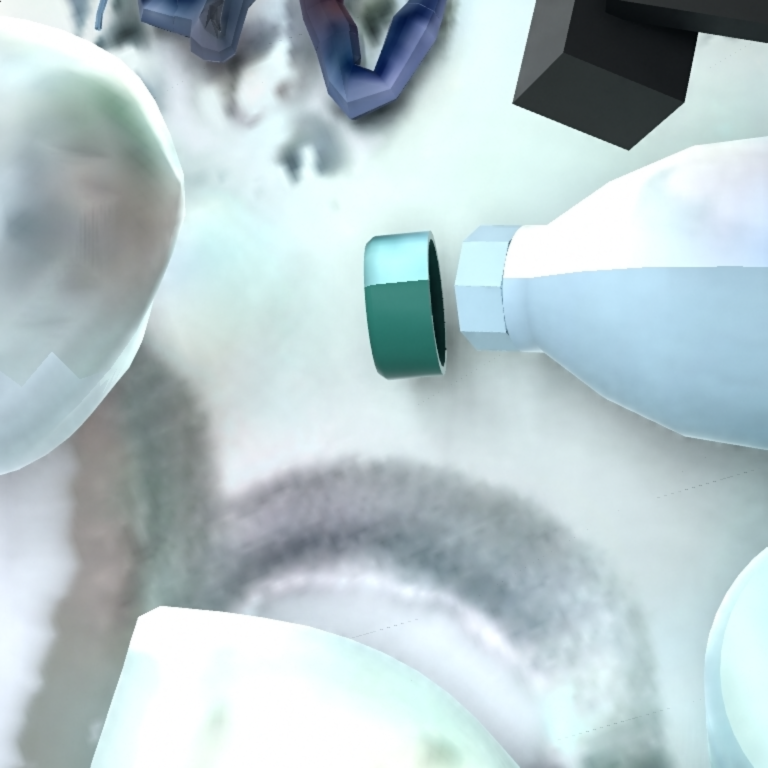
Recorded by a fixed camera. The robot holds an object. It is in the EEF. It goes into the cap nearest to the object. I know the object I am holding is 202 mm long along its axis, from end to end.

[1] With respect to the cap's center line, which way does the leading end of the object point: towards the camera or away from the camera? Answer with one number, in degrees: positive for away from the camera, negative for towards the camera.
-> 18
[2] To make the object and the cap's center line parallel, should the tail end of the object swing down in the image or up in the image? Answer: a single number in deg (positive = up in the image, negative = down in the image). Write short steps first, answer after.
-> Leading end at (478, 287)
50 mm back along its center line: (686, 291)
If it were straight, that would be at (695, 267)
The difference has a component of 23.4 px down in the image
At about 4.42 px/mm, that's 23.4 / 4.42 = 5.3 mm
Its tail end leans asin(5.3 / 50) = 6° that way, so its leading end points up in the image
Answer: 6
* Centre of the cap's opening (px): (437, 302)
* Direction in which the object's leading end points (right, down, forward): [-0.91, -0.03, 0.41]
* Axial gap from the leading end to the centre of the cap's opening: 10.3 mm
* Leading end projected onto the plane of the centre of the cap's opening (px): (434, 291)
